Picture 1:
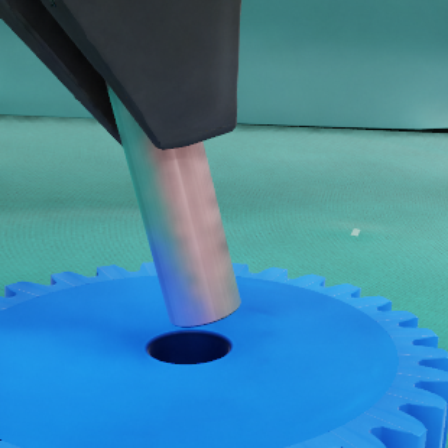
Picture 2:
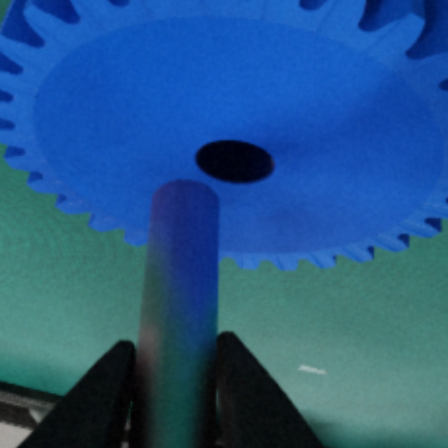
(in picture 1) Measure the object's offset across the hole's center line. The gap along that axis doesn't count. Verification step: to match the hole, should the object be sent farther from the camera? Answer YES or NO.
YES

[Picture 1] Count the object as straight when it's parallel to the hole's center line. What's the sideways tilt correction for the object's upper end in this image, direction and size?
Right, 15°

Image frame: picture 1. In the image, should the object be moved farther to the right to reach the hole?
No

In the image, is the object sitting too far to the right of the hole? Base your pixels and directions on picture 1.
Yes
